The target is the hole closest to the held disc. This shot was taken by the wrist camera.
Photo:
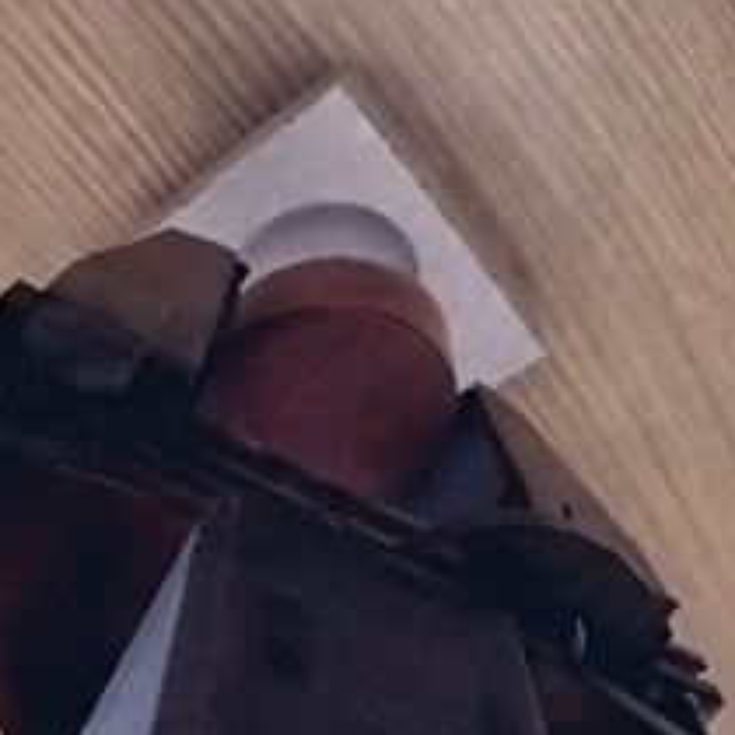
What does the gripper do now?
Move the held disc 3.0 mm left and 11.8 mm farther from the camera. Then slide it straight in.
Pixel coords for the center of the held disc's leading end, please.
(321,368)
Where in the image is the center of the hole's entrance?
(319,291)
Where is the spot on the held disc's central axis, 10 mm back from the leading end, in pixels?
(316,402)
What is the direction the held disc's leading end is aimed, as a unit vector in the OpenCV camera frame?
[0.13, -0.51, 0.85]
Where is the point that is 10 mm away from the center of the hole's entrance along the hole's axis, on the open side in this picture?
(314,311)
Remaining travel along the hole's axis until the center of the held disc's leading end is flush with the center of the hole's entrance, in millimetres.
55.0 mm
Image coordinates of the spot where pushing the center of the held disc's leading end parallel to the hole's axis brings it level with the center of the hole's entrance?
(344,241)
